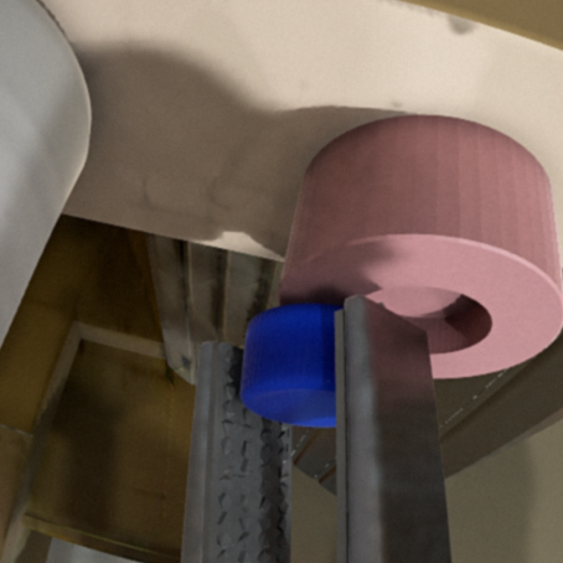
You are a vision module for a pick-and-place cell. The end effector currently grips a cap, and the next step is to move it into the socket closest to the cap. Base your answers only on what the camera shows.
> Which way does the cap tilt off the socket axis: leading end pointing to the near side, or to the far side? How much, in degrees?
Near side, 1°
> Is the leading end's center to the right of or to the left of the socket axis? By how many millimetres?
Left, 22.4 mm
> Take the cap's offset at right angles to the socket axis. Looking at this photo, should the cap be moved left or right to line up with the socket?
It should be moved right.
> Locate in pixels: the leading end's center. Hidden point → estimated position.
[317, 336]
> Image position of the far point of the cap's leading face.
[319, 362]
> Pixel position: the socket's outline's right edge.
[490, 331]
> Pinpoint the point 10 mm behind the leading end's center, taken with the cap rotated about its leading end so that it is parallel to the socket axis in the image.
[310, 377]
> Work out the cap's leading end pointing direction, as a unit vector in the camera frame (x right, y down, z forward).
[0.07, -0.85, 0.52]
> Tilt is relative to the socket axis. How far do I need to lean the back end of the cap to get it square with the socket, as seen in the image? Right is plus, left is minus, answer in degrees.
-6°
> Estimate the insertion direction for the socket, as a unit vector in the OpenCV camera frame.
[0.17, -0.83, 0.53]
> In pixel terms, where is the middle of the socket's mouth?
[420, 323]
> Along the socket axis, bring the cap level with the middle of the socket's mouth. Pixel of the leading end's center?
[320, 314]
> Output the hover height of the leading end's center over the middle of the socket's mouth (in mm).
5.5 mm
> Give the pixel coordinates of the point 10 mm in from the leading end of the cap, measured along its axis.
[314, 378]
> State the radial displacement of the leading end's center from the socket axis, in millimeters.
22.4 mm
